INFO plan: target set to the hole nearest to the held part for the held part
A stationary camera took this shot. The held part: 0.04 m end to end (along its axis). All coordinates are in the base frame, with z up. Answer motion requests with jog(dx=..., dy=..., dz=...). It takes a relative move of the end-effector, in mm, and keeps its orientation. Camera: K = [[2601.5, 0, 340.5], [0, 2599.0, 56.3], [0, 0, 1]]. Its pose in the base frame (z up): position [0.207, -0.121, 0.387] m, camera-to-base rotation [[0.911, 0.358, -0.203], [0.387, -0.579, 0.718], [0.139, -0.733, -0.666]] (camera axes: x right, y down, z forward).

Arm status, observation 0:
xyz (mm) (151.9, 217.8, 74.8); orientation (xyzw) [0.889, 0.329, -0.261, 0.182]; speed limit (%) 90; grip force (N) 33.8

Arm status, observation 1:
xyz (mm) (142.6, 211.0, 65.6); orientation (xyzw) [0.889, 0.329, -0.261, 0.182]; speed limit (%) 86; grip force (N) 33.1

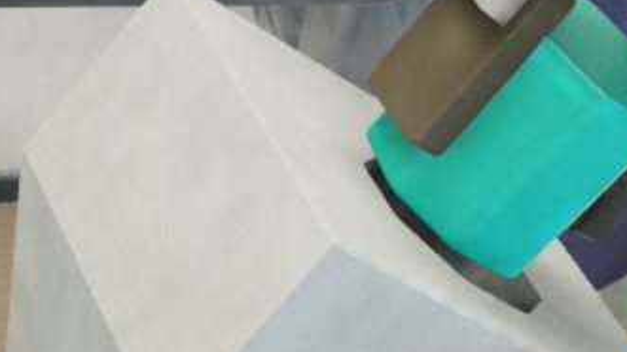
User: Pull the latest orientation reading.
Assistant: [0.889, 0.329, -0.261, 0.182]
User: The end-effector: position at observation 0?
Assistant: (151.9, 217.8, 74.8)
